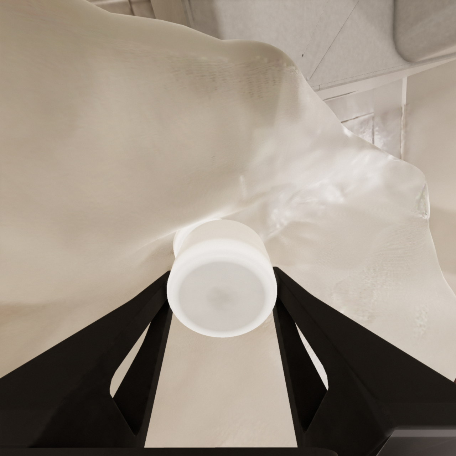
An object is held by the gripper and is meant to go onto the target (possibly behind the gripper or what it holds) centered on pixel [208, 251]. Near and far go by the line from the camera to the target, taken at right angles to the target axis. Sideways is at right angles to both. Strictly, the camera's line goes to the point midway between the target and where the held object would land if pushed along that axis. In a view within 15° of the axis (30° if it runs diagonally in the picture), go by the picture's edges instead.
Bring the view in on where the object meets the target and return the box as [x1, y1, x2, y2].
[130, 150, 290, 310]
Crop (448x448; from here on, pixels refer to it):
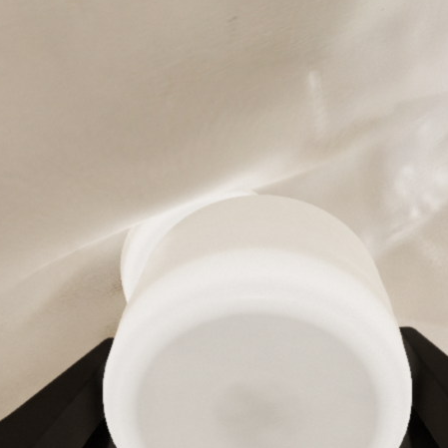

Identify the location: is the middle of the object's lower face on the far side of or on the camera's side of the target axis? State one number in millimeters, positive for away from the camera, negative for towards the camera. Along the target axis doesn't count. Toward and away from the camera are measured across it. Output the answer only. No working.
-9.1

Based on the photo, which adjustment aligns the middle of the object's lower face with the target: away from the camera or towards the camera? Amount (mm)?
away, 9.1 mm

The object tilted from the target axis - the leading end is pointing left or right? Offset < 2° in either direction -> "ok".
right

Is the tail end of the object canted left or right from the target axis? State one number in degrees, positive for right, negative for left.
-17

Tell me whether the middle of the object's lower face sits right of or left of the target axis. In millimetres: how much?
right, 5.6 mm

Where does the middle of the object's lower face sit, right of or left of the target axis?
right

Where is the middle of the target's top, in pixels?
(219, 285)

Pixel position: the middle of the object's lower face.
(260, 309)

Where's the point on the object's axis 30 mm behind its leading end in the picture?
(258, 399)

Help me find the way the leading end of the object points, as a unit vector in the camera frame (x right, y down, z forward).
[0.00, -0.37, 0.93]

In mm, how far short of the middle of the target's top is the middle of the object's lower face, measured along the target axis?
39.7 mm

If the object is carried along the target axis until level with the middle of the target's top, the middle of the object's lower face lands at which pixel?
(222, 249)

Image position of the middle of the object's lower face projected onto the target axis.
(256, 353)

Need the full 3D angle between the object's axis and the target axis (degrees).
17°
